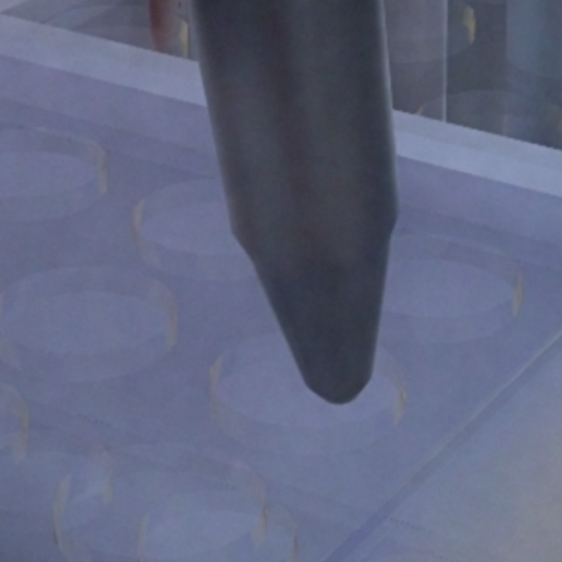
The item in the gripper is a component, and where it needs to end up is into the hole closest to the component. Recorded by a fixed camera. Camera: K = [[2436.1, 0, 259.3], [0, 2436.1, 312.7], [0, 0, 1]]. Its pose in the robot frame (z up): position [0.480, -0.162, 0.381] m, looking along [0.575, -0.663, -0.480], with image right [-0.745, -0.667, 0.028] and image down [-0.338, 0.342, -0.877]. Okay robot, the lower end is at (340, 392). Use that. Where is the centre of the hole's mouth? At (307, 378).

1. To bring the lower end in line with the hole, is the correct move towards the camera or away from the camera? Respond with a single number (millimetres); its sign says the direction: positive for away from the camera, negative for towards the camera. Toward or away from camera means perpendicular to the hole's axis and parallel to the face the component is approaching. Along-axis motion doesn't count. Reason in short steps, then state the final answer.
Lower end at (340, 392), hole at (307, 378)
Gap along the axis ≈ 2.2 mm
Pushed straight in, it lands at (339, 422)
Its miss has a component of 42.5 px towards the camera
Scale that way ≈ 8.03 px/mm
Offset = 42.5 / 8.03 = 5.3 mm
Answer: 5.3
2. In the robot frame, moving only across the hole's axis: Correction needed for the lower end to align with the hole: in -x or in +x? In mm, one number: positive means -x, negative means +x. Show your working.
Move right ≈ -2.1 mm, along [-0.78, -0.63, 0.00]
Move away from the camera ≈ 5.3 mm, along [0.63, -0.78, 0.00]
x: -2.1 × -0.78 + 5.3 × 0.63 = 5.0 mm
Answer: -5.0
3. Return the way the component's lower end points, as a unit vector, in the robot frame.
[-0.04, -0.19, -0.98]
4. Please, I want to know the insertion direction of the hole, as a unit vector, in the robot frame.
[0.00, 0.00, -1.00]
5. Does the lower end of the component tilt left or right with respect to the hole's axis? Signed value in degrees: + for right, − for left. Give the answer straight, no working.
9
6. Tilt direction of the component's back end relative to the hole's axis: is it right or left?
left
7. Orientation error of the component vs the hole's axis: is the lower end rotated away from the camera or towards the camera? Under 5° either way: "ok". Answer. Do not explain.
away
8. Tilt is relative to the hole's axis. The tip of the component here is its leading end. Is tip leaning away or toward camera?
away
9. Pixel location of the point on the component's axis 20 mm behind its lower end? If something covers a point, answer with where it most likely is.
(302, 119)
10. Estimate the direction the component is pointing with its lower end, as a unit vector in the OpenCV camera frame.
[0.13, 0.80, 0.58]
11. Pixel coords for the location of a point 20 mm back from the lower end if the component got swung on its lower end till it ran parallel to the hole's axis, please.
(355, 97)
